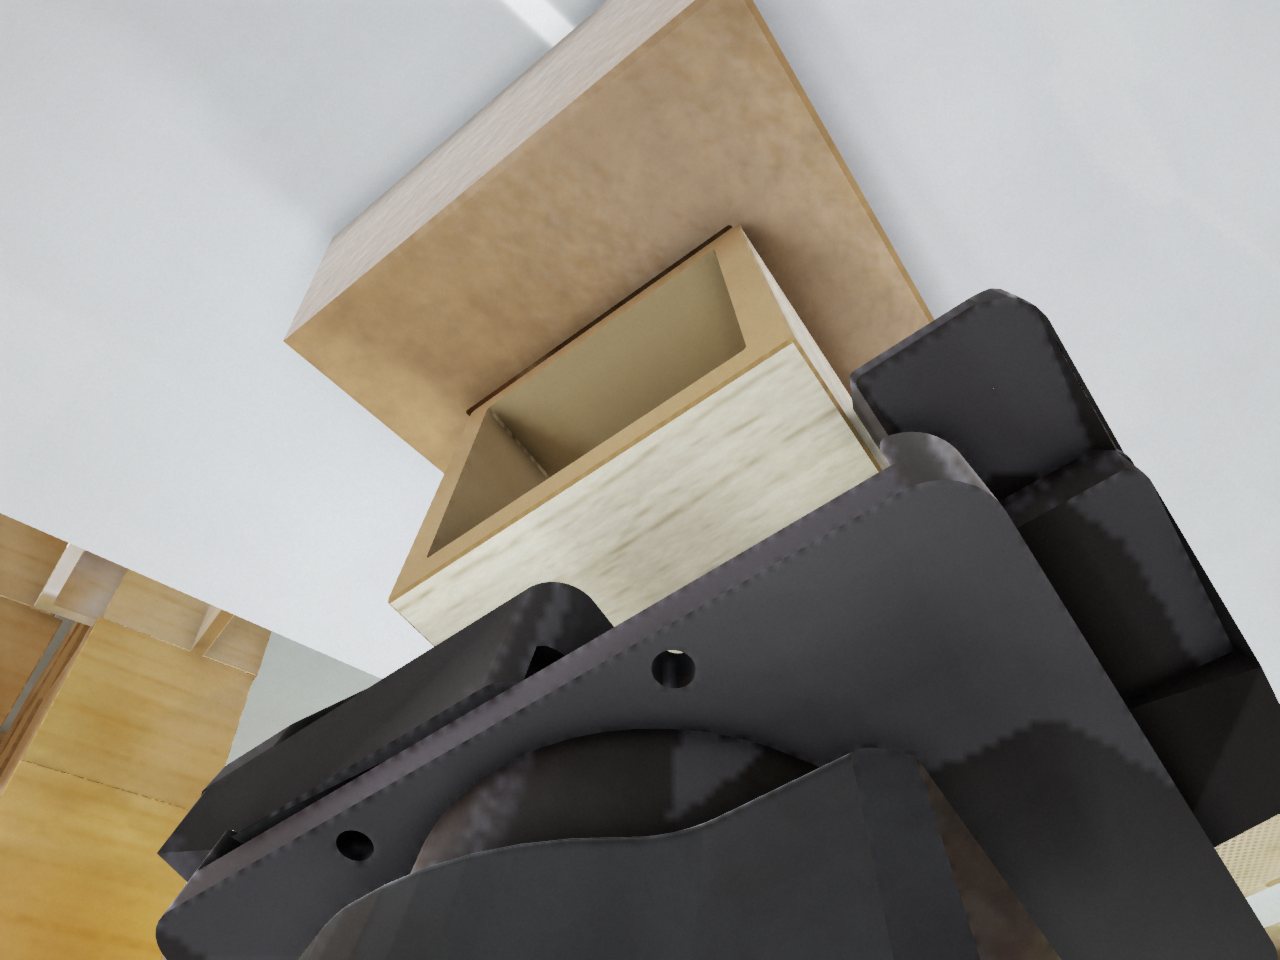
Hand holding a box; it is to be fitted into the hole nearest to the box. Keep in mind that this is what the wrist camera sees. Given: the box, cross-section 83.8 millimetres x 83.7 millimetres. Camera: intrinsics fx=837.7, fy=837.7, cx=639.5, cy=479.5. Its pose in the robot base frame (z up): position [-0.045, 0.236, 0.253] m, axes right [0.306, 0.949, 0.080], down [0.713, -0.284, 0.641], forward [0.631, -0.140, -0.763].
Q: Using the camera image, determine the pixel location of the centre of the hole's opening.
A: (682, 428)

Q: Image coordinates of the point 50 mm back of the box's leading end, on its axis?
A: (702, 545)

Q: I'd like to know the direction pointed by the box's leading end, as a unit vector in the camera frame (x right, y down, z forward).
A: [0.00, -0.47, 0.88]

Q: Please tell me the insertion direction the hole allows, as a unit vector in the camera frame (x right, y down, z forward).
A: [-0.08, -0.64, 0.76]

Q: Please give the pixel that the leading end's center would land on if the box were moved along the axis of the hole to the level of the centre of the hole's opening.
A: (684, 416)

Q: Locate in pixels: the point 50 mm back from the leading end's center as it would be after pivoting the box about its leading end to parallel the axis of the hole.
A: (718, 580)

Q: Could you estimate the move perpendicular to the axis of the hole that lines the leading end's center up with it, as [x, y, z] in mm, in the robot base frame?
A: [3.8, -1.6, 0.0]

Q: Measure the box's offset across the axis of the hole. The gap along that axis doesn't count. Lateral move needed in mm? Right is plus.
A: -1 mm

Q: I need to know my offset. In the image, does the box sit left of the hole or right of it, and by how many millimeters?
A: Right of it, 1 mm

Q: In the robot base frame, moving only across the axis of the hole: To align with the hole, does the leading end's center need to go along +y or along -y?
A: -y

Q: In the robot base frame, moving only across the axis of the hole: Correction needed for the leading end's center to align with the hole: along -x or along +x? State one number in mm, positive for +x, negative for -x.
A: +4

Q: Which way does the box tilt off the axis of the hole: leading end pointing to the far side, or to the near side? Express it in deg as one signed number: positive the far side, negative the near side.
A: +12

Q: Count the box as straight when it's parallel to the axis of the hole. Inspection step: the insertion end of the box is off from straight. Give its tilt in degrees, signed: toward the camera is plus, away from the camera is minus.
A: -12°

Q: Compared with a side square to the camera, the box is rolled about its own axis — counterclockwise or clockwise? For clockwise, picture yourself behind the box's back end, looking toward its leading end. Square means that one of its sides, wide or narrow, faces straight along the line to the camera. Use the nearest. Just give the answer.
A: Counterclockwise

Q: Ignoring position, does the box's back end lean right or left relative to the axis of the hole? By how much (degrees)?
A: Left, 2°

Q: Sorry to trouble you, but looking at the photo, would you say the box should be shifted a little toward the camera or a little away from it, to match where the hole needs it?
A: away

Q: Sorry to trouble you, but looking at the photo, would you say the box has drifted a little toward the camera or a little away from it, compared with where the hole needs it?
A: toward

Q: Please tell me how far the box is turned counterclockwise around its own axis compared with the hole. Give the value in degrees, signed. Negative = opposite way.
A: -1

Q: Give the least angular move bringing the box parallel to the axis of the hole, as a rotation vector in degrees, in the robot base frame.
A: [-1, 13, 0]
